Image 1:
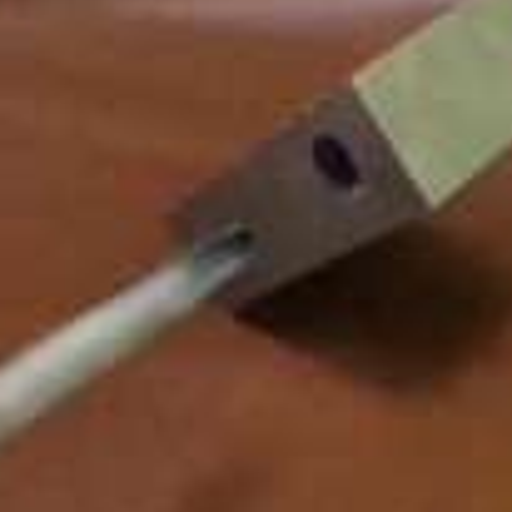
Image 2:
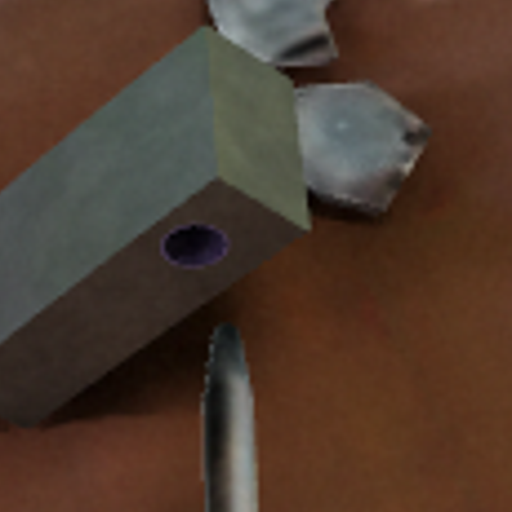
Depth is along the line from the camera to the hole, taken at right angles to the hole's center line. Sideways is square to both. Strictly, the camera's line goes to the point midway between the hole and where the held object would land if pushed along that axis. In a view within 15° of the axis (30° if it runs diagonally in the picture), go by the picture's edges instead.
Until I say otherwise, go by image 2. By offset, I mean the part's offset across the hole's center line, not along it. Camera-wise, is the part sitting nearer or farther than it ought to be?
nearer
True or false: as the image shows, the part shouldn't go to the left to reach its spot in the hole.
False
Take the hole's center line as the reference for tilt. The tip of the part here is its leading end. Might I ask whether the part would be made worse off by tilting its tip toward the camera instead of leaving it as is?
No
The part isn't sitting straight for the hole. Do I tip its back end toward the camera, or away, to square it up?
Away
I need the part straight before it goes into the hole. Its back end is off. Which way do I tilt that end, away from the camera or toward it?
Away from the camera.
